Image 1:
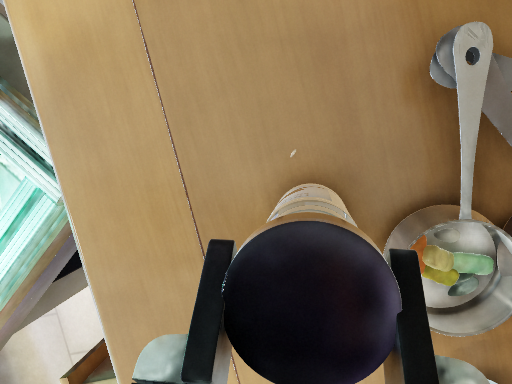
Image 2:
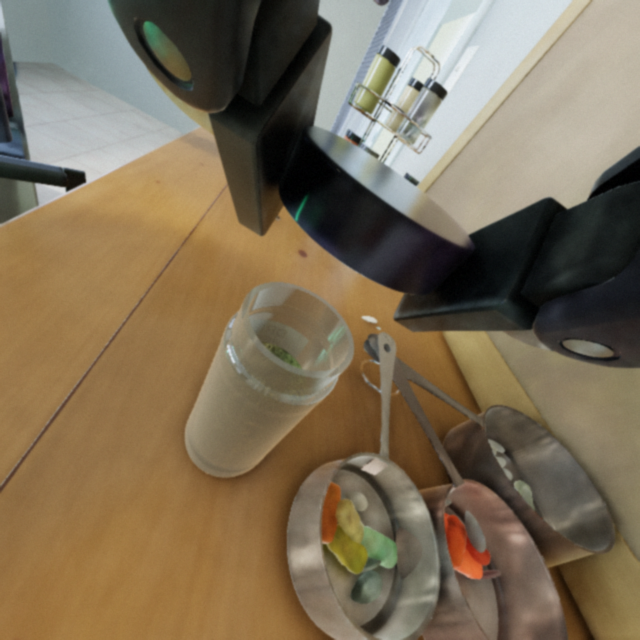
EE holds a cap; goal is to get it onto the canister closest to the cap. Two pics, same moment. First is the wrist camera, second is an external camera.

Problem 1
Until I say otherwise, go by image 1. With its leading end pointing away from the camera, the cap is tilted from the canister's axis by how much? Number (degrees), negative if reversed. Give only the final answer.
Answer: -1

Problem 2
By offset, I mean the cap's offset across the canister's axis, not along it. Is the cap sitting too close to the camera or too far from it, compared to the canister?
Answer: Too close

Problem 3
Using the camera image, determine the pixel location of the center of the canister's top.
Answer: (310, 261)

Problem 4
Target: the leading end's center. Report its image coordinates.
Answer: (308, 291)

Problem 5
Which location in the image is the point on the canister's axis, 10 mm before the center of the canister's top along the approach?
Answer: (309, 270)

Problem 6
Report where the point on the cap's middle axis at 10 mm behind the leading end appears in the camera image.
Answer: (308, 306)

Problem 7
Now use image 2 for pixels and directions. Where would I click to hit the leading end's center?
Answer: (362, 230)

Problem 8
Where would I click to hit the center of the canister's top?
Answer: (302, 324)

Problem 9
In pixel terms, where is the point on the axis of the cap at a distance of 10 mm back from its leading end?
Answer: (388, 192)

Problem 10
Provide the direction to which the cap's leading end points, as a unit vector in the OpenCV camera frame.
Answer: [-0.47, 0.64, 0.61]

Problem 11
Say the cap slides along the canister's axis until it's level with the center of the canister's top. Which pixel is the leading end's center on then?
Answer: (303, 320)

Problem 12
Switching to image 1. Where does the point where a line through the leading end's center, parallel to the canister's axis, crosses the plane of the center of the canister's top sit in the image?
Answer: (309, 256)
